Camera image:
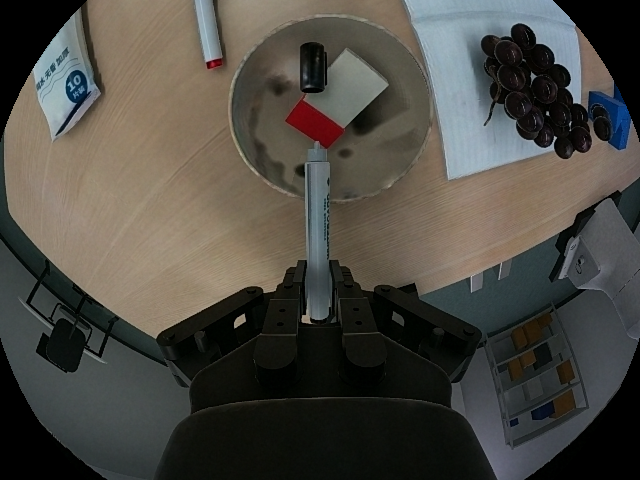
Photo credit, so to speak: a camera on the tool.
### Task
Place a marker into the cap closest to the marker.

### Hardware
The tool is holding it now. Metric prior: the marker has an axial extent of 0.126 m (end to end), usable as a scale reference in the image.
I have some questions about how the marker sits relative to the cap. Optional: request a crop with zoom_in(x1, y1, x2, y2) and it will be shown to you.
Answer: zoom_in(200, 40, 390, 230)
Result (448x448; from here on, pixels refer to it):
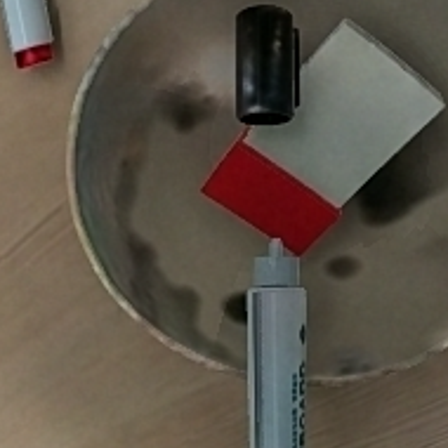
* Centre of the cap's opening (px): (265, 119)
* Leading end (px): (276, 238)
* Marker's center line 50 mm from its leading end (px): (277, 428)
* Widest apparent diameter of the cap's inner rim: 50 px
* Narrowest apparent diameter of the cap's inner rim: 13 px
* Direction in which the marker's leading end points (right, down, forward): [-0.01, -0.95, -0.30]
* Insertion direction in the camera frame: [-0.01, -0.93, -0.37]
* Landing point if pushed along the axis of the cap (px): (274, 120)
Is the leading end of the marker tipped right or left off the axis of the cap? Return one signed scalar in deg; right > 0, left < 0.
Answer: 0
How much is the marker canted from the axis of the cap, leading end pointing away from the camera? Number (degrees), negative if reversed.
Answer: 4
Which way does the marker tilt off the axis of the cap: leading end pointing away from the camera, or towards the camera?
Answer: Away
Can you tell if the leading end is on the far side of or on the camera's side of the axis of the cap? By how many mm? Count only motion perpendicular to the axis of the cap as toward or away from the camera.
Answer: Unclear from this view: somewhere between 4.0 mm to the camera's side and 7.0 mm to the far side. I'd look again from closer, or from another side.
